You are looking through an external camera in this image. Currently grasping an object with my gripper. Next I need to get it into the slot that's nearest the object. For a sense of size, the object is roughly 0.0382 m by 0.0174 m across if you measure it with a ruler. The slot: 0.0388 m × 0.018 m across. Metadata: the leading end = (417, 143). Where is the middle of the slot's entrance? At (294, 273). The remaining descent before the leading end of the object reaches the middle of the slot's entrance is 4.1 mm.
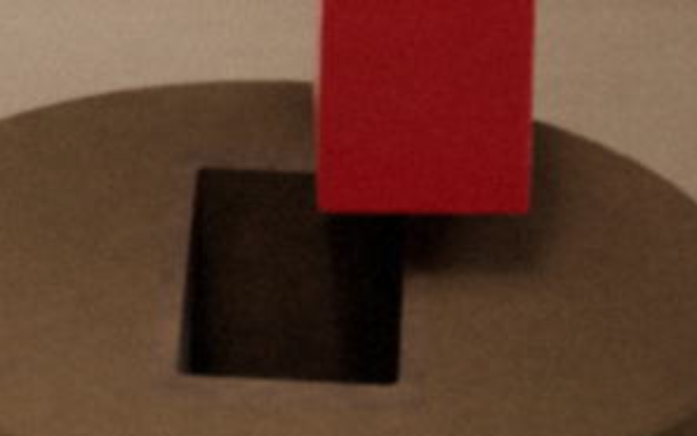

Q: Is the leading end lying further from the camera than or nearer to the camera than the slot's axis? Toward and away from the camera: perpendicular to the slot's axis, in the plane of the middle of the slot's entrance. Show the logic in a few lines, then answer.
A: Leading end at (417, 143), slot at (294, 273)
Gap along the axis ≈ 4.1 mm
Pushed straight in, it lands at (415, 188)
Its miss has a component of 91.0 px further from the camera
Scale that way ≈ 5.25 px/mm
Offset = 91.0 / 5.25 = 17.3 mm
Answer: further

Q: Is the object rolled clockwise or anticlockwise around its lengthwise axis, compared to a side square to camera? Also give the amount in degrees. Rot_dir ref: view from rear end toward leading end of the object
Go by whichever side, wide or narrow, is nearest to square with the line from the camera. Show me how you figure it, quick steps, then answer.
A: Across its leading end, its midline runs from (314, 143) to (520, 144)
Square to the camera, that would run from (314, 142) to (520, 145)
So it's rolled about 2° anticlockwise
Answer: anticlockwise, 2°

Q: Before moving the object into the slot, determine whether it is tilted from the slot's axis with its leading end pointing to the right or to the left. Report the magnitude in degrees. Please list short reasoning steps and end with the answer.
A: Leading end at (417, 143)
10 mm back along its center line: (420, 30)
If it were straight, that would be at (423, 36)
The difference has a component of 3.5 px to the left
At about 11.91 px/mm, that's 3.5 / 11.91 = 0.3 mm
Its rear end leans asin(0.3 / 10) = 2° that way, so its leading end points to the right
Answer: right, 2°

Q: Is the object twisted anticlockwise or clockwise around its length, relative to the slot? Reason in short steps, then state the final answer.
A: Across its leading end, its midline runs from (314, 143) to (520, 144)
Matched to the slot, that would run from (314, 141) to (520, 146)
So it's rolled about 2° anticlockwise
Answer: anticlockwise

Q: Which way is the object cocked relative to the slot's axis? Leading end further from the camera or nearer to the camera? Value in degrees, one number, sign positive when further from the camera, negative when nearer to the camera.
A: -8

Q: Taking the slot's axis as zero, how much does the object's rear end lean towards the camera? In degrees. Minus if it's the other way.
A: -8
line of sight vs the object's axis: 72°
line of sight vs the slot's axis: 64°
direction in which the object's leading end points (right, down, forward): [0.00, 0.93, 0.36]
